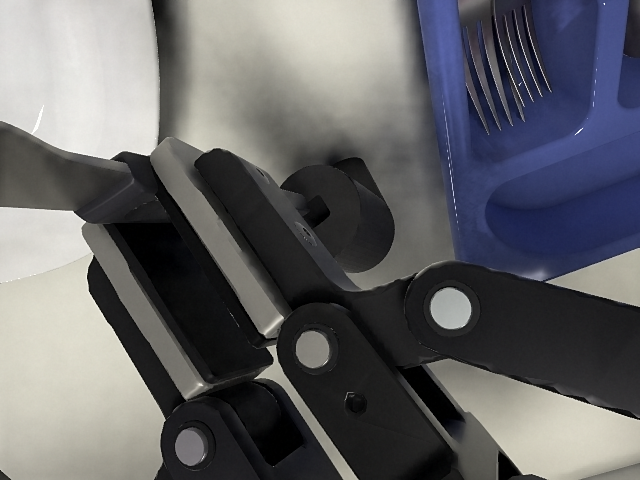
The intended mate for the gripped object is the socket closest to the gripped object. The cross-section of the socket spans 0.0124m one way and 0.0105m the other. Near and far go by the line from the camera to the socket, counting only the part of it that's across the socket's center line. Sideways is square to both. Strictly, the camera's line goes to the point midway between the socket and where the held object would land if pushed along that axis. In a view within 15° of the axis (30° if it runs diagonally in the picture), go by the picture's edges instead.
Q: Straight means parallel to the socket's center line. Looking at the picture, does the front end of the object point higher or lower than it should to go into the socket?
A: higher
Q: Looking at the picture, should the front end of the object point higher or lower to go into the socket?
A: lower
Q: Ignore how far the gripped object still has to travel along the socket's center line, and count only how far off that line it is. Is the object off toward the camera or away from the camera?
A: away from the camera
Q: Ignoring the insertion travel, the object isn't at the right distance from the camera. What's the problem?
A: It's too far from the camera.
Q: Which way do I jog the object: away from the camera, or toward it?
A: toward
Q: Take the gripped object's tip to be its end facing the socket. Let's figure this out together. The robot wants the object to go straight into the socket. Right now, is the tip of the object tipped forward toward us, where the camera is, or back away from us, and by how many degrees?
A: Back away from us, 15 degrees.
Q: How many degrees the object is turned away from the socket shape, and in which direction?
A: 6° clockwise
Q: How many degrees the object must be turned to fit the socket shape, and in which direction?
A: 6° counterclockwise
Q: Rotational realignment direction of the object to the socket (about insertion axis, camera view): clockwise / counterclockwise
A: counterclockwise
